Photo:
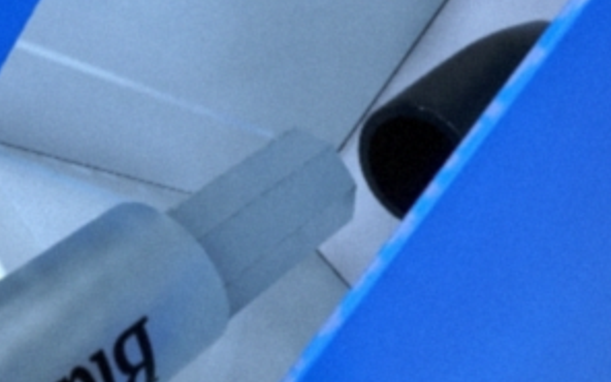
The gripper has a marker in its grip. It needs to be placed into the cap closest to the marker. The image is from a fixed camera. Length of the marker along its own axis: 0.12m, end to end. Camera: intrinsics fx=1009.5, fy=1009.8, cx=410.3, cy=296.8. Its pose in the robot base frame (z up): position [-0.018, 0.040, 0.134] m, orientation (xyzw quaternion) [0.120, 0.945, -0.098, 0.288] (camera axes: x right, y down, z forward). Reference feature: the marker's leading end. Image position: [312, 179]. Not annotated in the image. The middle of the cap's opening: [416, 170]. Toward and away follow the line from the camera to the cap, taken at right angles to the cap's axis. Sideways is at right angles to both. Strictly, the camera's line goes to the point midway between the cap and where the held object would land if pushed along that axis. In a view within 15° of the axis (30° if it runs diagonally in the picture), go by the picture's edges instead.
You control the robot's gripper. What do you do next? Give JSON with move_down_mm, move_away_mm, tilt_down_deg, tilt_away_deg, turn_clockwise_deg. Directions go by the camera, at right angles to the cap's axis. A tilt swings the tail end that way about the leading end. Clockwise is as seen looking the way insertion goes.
{"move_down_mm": 8.6, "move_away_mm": -1.8, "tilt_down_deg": 1, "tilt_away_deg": -3, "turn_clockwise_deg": 0}

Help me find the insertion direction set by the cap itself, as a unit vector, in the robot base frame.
[-0.20, -0.58, -0.79]

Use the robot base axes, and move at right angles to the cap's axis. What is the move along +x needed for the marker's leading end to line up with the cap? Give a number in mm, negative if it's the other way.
-3.6

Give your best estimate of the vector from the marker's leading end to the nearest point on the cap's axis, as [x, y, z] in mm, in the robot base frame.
[-3.6, 6.9, -4.2]
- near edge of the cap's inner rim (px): [452, 142]
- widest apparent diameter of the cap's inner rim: 115 px
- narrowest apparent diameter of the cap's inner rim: 86 px
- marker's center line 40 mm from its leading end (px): [105, 333]
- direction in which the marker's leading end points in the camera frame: [0.54, -0.53, 0.65]
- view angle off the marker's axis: 49°
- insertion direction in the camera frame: [0.51, -0.52, 0.69]
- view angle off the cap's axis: 41°
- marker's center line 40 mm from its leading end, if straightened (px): [114, 330]
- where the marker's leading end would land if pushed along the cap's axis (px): [375, 131]
